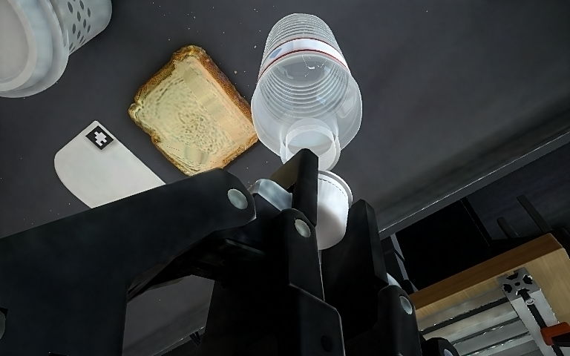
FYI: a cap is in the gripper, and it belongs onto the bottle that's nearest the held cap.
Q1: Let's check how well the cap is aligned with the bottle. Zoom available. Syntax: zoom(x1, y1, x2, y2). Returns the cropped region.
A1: zoom(230, 70, 390, 230)
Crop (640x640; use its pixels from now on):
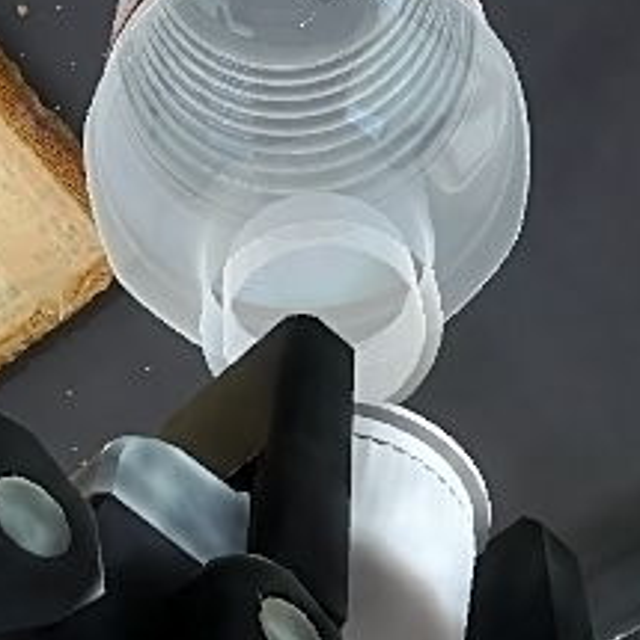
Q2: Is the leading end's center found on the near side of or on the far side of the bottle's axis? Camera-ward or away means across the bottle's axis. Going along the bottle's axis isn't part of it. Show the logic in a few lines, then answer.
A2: Leading end at (343, 502), bottle at (324, 336)
Gap along the axis ≈ 28.2 mm
Pushed straight on, it lands at (326, 353)
Its miss has a component of 17.2 px to the far side
Scale that way ≈ 7.91 px/mm
Offset = 17.2 / 7.91 = 2.2 mm
Answer: far side
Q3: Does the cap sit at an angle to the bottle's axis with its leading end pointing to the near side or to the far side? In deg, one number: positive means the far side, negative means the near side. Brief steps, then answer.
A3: Leading end at (343, 502)
10 mm back along its center line: (326, 577)
If it were straight, that would be at (351, 568)
The difference has a component of 8.6 px to the far side
At about 8.83 px/mm, that's 8.6 / 8.83 = 1.0 mm
Its back end leans asin(1.0 / 10) = 6° that way, so its leading end points to the near side
Answer: -6
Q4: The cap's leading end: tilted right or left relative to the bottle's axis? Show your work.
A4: Leading end at (343, 502)
10 mm back along its center line: (326, 577)
If it were straight, that would be at (351, 568)
The difference has a component of 25.5 px left
At about 11.31 px/mm, that's 25.5 / 11.31 = 2.3 mm
Its back end leans asin(2.3 / 10) = 13° that way, so its leading end points right
Answer: right
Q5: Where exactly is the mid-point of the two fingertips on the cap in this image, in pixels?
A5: (361, 497)
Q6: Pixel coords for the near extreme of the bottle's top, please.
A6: (313, 244)
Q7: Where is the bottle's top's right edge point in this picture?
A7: (426, 324)
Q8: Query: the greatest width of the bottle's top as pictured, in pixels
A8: 202
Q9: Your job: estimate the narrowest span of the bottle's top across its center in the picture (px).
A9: 174
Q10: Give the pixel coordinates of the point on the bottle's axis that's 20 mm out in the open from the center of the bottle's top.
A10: (335, 436)
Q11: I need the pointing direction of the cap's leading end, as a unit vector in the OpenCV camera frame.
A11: [0.21, -0.63, 0.74]
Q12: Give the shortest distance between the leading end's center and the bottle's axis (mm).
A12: 2.2
